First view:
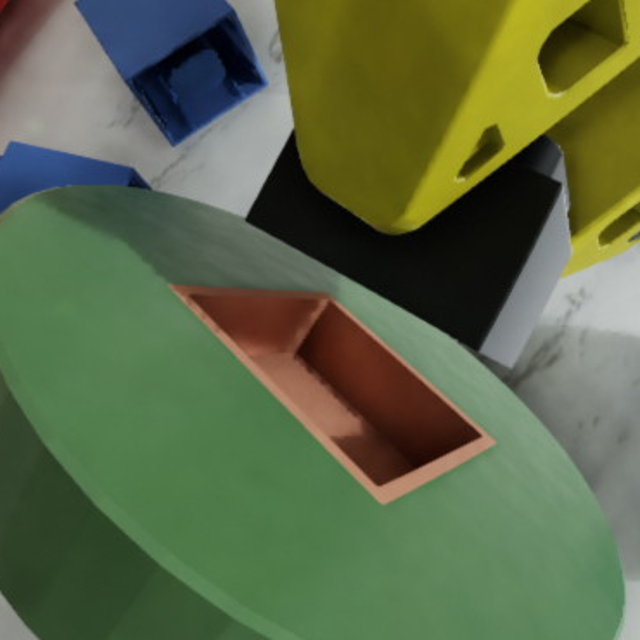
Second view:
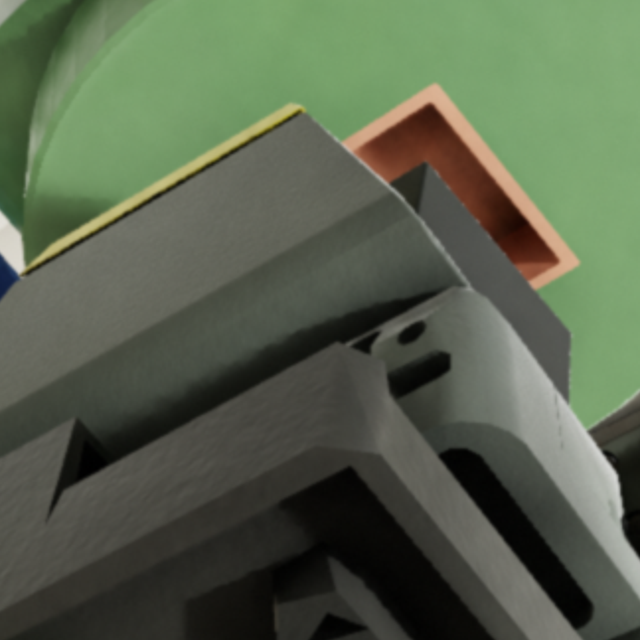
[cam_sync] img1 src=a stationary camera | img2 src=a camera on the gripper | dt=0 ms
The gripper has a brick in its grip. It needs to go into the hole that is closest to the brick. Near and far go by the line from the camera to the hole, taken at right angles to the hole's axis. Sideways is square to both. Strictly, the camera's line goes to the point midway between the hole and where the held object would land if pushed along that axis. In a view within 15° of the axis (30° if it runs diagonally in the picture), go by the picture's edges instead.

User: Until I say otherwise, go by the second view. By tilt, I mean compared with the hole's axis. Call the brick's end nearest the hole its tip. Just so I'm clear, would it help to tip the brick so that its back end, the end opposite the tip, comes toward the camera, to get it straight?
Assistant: No

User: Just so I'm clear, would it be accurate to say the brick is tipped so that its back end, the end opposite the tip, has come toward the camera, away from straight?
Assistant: Yes

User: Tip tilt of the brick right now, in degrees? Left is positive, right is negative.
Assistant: -13°

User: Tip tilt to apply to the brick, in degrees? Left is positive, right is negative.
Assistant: +13°

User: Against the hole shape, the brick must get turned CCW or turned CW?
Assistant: CW

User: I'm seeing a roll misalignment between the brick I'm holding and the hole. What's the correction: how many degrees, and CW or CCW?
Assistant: 4° CW

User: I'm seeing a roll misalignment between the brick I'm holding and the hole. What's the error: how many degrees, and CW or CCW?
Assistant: 4° CCW
